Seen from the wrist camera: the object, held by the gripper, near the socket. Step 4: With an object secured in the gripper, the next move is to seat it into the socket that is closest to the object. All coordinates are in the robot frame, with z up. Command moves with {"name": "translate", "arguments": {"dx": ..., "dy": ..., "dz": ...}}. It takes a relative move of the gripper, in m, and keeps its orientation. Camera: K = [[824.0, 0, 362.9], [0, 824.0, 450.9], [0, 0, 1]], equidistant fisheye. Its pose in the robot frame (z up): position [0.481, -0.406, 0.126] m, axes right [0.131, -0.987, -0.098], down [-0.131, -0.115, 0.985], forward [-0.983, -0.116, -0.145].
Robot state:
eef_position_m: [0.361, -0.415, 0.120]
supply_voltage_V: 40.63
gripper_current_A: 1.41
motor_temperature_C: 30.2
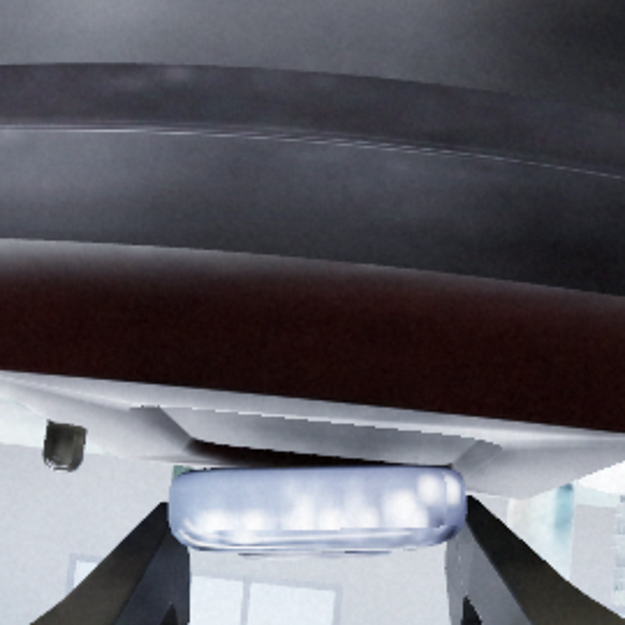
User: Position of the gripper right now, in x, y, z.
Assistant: [0.361, -0.415, 0.120]
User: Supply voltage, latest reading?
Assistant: 40.63 V
